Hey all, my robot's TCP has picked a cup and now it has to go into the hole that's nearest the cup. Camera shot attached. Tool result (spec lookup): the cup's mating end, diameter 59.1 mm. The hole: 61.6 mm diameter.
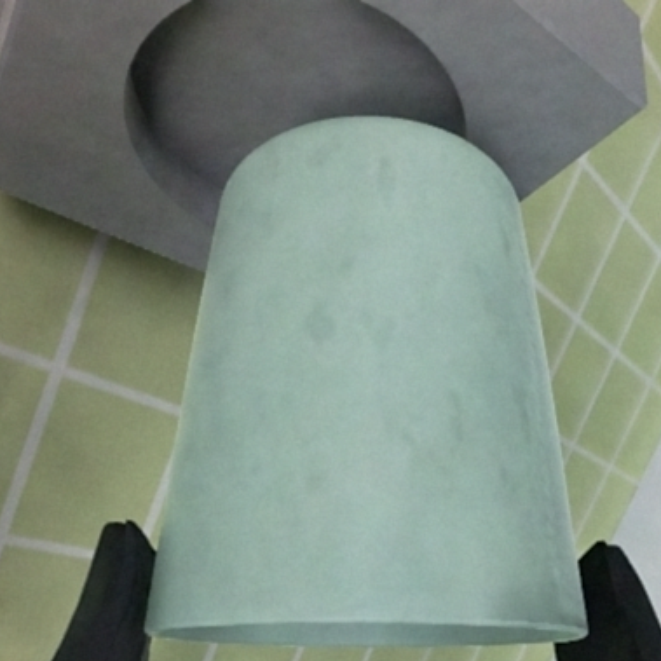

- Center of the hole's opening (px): (299, 148)
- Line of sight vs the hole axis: 47 degrees
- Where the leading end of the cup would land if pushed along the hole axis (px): (370, 184)

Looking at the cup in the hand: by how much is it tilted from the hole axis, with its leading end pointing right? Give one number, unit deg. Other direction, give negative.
-1

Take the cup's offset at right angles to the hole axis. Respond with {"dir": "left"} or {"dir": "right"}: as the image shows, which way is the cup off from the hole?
{"dir": "right"}

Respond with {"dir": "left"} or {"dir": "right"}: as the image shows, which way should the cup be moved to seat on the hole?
{"dir": "left"}
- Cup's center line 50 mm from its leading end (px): (369, 460)
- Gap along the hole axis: 6.6 mm

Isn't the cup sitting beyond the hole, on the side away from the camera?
Yes
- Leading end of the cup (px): (370, 212)

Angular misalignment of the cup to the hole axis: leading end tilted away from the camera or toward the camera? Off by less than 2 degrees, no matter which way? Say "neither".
Toward
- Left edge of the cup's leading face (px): (229, 204)
